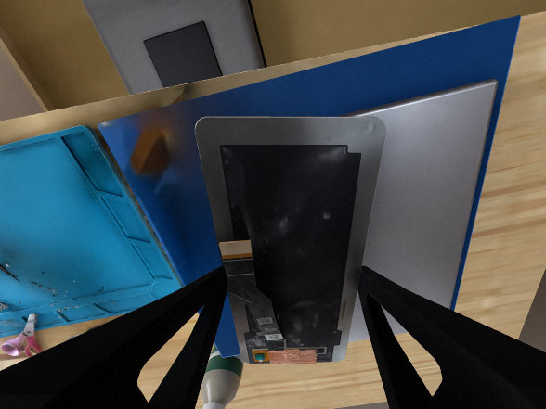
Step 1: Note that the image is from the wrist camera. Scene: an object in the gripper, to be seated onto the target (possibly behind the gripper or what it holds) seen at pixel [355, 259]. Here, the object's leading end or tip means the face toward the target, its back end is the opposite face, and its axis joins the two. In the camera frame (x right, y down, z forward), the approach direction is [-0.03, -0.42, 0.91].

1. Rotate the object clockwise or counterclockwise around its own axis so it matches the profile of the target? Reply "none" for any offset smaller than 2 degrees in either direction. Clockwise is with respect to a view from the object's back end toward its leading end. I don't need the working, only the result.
counterclockwise
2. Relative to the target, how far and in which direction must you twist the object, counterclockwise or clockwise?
Twist it 9.9° counterclockwise.
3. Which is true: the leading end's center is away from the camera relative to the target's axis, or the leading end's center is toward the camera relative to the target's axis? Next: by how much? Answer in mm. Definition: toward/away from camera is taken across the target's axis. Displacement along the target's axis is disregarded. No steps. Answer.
toward, 21.1 mm
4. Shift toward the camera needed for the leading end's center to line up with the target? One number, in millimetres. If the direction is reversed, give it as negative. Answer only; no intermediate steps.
-21.1
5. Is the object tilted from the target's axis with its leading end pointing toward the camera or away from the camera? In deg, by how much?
toward, 1.2 degrees
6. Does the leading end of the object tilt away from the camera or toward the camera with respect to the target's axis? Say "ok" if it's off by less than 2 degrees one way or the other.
ok
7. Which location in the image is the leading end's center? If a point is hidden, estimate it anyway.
(293, 276)
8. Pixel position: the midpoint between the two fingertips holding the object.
(292, 275)
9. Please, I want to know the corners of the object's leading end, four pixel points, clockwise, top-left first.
(193, 116), (387, 116), (344, 359), (243, 361)
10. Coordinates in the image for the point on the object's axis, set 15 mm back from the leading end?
(293, 297)
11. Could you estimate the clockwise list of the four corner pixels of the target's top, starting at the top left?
(202, 137), (501, 79), (446, 331), (277, 355)
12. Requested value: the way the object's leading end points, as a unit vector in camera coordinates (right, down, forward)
[-0.02, -0.45, 0.89]
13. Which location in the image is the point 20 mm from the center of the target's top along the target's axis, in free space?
(364, 278)
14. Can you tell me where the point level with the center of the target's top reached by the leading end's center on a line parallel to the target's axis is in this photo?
(292, 249)
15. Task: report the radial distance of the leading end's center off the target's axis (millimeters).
45.5 mm
